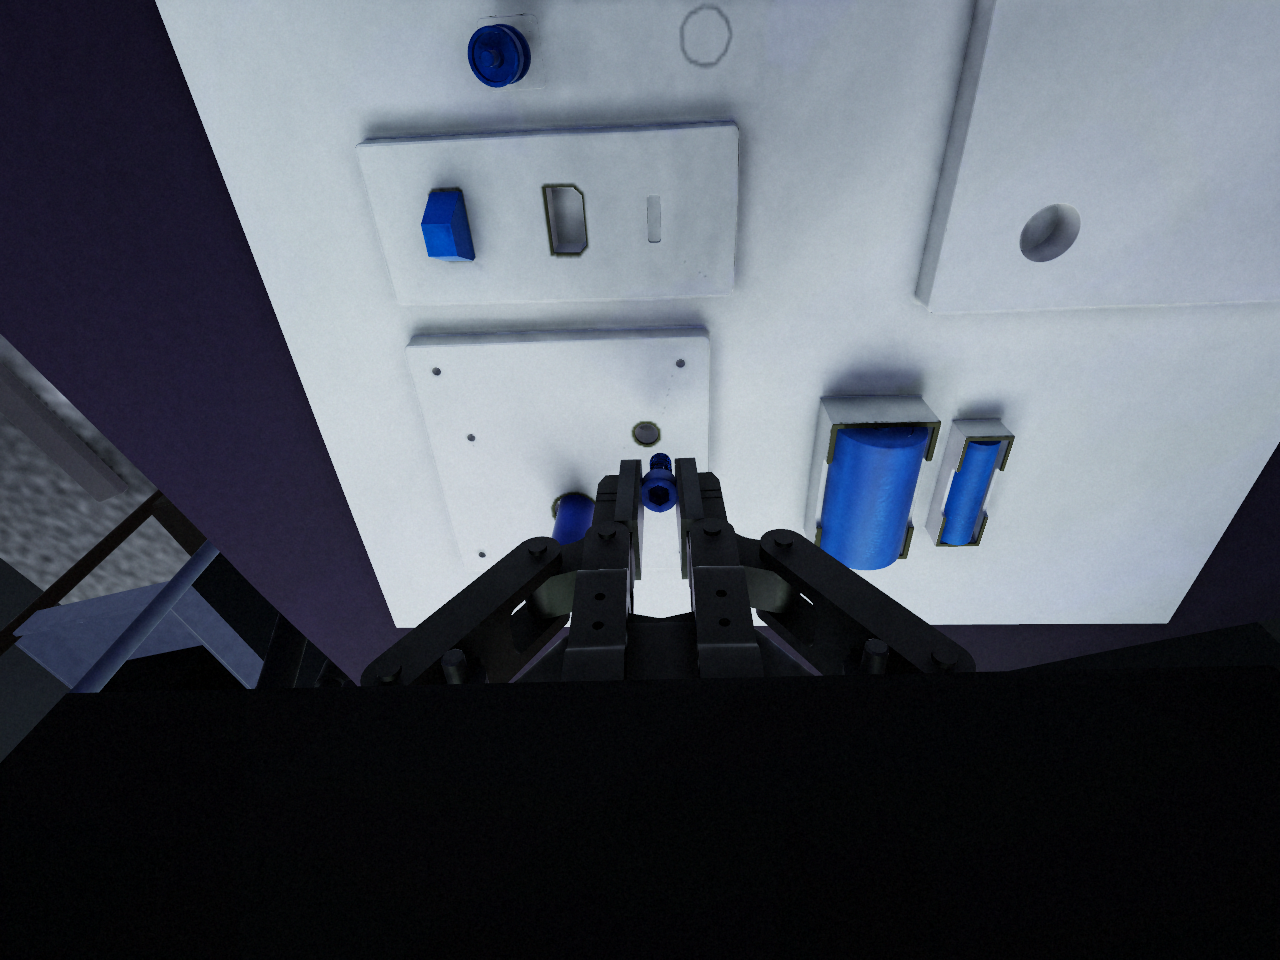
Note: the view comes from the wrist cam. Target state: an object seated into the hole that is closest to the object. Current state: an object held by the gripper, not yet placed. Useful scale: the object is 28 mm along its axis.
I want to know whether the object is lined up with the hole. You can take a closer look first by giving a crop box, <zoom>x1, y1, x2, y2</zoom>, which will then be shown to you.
<zoom>590, 360, 750, 520</zoom>
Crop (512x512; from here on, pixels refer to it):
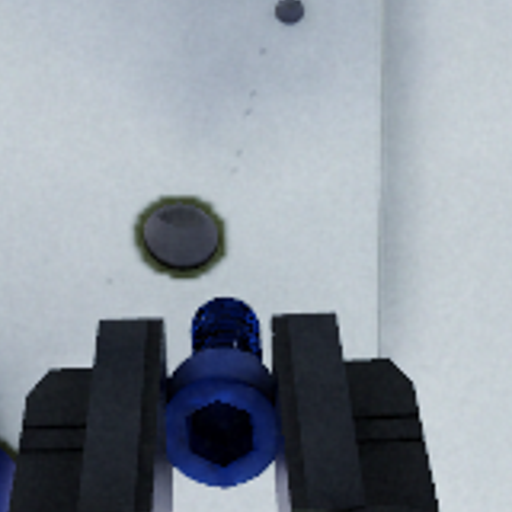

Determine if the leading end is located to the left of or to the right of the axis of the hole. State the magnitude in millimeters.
right, 5.5 mm

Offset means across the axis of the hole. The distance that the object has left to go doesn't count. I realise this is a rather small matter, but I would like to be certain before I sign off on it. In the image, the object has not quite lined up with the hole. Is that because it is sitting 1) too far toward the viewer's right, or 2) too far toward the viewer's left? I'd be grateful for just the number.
1

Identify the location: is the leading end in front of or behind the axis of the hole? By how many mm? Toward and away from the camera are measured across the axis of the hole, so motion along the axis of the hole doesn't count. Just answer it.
in front, 0.3 mm

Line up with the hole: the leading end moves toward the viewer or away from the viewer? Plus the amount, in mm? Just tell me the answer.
away, 0.3 mm

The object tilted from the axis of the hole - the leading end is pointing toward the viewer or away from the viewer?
away

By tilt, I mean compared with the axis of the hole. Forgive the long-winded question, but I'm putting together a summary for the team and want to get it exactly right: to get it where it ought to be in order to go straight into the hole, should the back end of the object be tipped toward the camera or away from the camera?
Away

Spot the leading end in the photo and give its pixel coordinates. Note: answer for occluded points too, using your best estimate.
(225, 327)

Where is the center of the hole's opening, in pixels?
(181, 237)

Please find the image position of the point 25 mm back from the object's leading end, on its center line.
(221, 419)

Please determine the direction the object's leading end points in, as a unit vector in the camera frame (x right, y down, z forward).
[0.04, -0.41, 0.91]

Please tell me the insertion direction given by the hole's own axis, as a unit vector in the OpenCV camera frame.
[0.04, -0.57, 0.82]

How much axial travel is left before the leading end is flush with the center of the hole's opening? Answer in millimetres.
20.0 mm

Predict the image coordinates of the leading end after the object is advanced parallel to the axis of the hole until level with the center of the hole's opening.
(227, 236)

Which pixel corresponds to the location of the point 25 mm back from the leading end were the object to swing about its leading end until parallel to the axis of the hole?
(223, 460)
